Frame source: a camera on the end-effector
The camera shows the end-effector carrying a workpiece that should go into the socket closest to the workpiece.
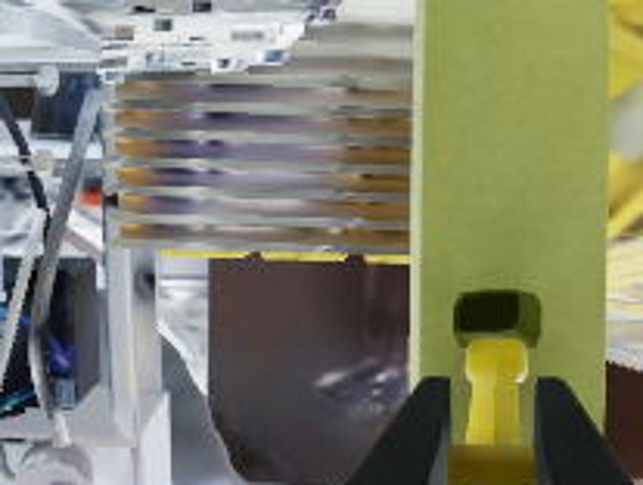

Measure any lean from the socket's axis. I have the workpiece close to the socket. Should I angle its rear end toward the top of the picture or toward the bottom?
Top
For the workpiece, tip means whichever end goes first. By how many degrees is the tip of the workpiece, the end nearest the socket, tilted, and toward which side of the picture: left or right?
7° to the right
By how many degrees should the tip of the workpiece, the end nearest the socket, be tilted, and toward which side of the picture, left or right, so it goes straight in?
7° to the left
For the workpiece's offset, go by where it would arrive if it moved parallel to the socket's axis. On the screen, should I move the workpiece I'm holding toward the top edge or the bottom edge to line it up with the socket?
top
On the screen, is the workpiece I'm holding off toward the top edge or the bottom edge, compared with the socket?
bottom
